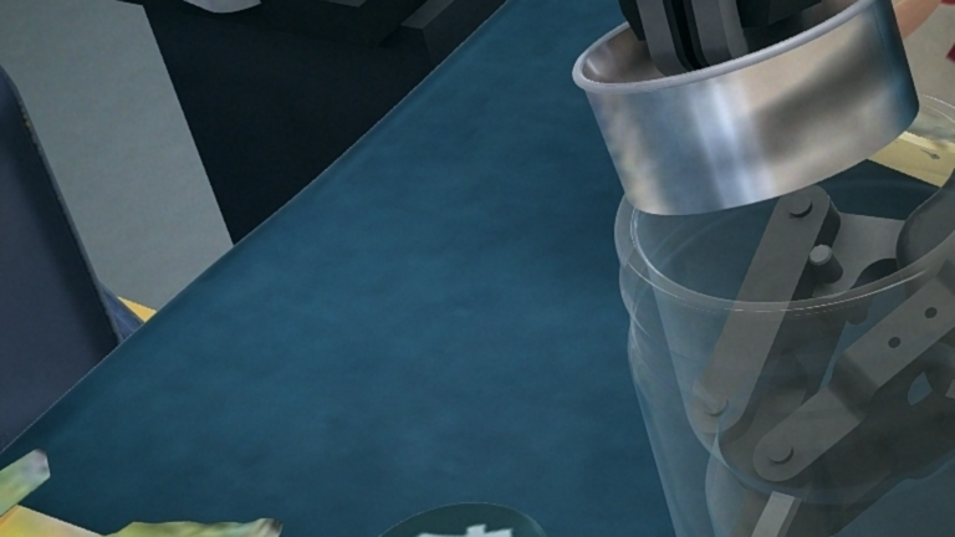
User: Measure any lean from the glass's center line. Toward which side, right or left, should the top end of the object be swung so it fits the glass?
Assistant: right

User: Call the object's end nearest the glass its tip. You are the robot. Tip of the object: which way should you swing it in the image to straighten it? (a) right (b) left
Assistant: b

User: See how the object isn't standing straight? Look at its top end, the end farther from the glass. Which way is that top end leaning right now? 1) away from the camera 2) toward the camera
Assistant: 1

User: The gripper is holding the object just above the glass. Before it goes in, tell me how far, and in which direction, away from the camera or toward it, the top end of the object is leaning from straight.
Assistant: 16 degrees, away from the camera

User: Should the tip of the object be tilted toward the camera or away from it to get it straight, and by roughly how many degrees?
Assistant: Away from the camera, 16°

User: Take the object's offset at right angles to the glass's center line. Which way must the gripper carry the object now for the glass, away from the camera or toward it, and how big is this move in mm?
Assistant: Toward the camera, 1.6 mm.

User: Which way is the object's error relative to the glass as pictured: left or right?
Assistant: Left

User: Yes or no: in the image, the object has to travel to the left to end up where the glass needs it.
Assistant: No
